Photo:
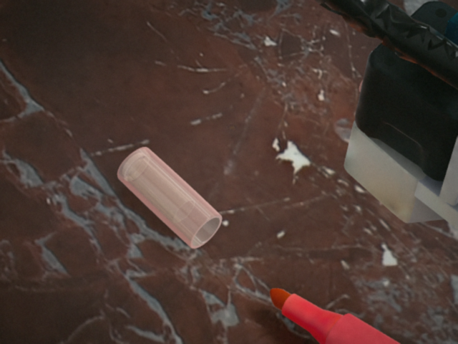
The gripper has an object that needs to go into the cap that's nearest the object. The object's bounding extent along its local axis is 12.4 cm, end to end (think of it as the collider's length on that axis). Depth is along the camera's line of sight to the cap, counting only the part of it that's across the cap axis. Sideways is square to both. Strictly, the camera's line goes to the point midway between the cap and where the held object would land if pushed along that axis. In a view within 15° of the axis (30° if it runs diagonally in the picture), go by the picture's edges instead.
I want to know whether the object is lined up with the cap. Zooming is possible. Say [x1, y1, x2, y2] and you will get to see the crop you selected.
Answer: [170, 164, 350, 344]
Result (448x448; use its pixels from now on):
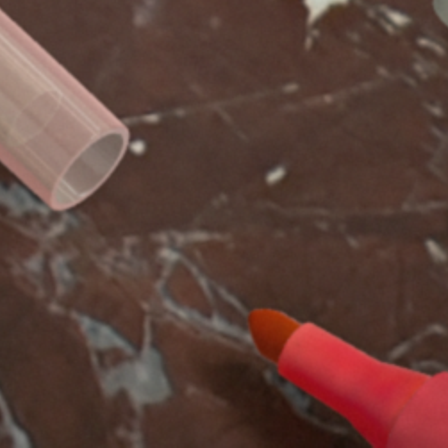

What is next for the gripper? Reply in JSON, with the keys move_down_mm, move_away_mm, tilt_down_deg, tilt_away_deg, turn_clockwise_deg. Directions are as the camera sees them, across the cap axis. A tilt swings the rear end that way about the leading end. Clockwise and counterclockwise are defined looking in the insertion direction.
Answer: {"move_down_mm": -0.3, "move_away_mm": -0.1, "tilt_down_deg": 11, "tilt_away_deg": 5, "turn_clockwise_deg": 0}
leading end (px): (251, 321)
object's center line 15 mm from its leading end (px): (345, 379)
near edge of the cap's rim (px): (78, 157)
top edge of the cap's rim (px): (119, 136)
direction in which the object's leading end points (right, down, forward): [-0.78, -0.45, 0.44]

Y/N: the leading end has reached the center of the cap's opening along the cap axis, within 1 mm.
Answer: no
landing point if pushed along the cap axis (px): (88, 170)
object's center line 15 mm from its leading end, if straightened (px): (334, 398)
